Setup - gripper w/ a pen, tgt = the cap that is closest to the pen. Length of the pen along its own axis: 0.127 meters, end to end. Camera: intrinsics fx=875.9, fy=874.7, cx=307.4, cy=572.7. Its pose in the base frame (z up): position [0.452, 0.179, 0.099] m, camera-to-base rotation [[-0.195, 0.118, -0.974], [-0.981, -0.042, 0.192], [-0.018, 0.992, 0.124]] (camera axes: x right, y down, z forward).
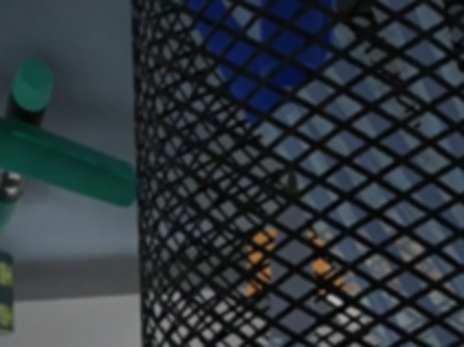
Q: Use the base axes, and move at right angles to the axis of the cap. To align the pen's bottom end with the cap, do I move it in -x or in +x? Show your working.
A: Move right ≈ -0.3 mm, along [-0.22, -0.98, 0.00]
Move away from the camera ≈ 3.8 mm, along [-0.98, 0.22, 0.00]
x: -0.3 × -0.22 + 3.8 × -0.98 = -3.7 mm
Answer: -x

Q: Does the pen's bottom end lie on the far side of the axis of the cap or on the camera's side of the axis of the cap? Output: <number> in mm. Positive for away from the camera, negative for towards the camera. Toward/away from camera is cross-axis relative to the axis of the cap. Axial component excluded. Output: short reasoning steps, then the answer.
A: Leading end at (292, 163), cap at (291, 75)
Gap along the axis ≈ 13.6 mm
Pushed straight in, it lands at (293, 64)
Its miss has a component of 11.5 px towards the camera
Scale that way ≈ 3.03 px/mm
Offset = 11.5 / 3.03 = 3.8 mm
Answer: -3.8

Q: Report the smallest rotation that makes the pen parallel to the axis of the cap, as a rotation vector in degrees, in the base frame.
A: [1, 7, 0]

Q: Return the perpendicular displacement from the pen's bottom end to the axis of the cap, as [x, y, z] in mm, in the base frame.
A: [-3.6, 1.2, 0.0]

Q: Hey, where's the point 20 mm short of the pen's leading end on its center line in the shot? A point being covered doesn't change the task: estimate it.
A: (291, 305)

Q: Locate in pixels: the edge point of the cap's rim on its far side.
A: (291, 86)

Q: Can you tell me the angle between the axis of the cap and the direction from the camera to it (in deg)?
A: 68 degrees

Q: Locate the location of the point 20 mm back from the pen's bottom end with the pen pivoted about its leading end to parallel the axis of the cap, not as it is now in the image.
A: (290, 303)
